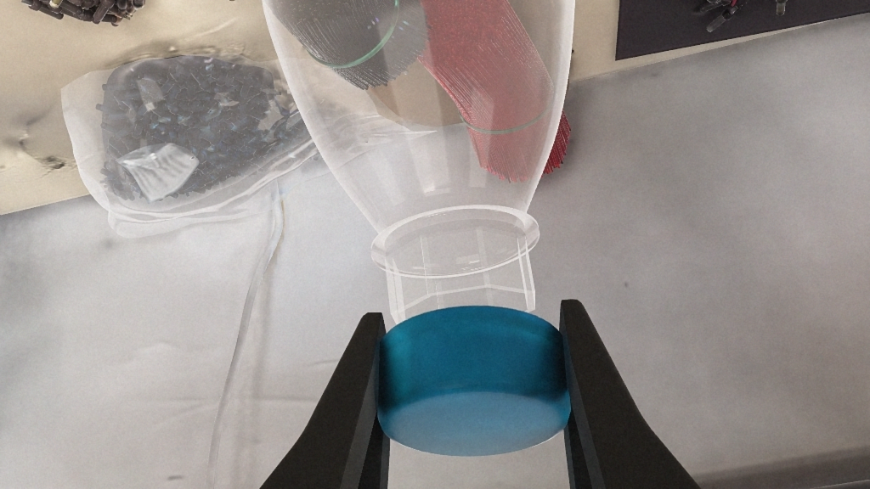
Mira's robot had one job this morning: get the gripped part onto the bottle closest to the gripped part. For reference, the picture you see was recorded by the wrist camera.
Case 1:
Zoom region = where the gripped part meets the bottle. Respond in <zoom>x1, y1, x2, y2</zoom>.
<zoom>330, 209, 610, 489</zoom>
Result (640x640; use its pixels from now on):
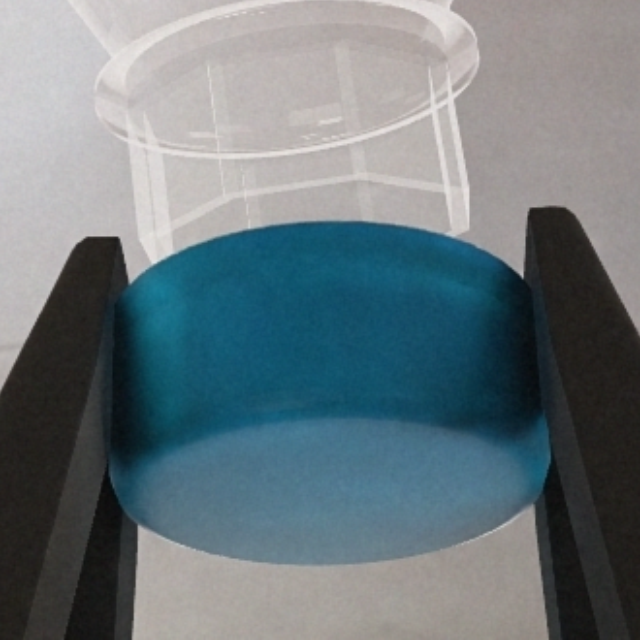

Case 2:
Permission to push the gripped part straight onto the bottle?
Not yet. Swing the gripped part's rear end 5 degrees right and 11 degrees away from the camera, pivoting on its leading end. Then guide it straight on.

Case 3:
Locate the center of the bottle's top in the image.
x=308, y=234

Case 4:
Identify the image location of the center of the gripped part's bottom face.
x=323, y=320

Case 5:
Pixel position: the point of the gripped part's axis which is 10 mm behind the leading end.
x=328, y=442

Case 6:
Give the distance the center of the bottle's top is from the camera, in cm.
15.7 cm

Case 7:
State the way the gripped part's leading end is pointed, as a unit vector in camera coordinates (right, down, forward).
[-0.02, -0.84, 0.54]

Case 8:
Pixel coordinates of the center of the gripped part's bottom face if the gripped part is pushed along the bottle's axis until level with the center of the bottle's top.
x=310, y=234

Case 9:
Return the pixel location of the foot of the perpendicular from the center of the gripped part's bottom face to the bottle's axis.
x=320, y=320
